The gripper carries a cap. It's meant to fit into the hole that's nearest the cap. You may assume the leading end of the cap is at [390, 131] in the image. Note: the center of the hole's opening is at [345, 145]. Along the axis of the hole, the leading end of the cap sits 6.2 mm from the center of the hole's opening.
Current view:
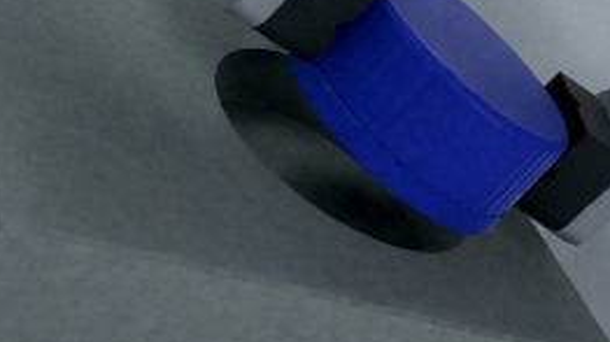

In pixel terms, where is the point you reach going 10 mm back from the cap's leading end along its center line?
[436, 85]
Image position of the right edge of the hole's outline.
[466, 236]
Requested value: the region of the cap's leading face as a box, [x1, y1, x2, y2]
[286, 33, 490, 236]
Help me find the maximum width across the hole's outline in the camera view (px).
302
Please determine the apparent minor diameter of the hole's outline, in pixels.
122
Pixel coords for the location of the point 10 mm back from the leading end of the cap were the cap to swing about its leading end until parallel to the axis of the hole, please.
[428, 80]
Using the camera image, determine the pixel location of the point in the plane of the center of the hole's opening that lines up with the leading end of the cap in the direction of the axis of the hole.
[367, 162]
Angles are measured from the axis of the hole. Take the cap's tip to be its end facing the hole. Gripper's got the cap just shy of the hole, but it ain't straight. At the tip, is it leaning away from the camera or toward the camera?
Toward
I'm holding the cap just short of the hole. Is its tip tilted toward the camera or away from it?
Toward the camera.
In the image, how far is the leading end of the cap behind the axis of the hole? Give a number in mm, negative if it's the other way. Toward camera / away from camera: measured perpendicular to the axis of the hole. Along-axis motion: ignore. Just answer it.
-0.1
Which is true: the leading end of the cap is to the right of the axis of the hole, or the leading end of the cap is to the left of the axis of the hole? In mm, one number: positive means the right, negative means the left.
+4.2
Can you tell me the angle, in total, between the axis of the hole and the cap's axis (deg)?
8.4
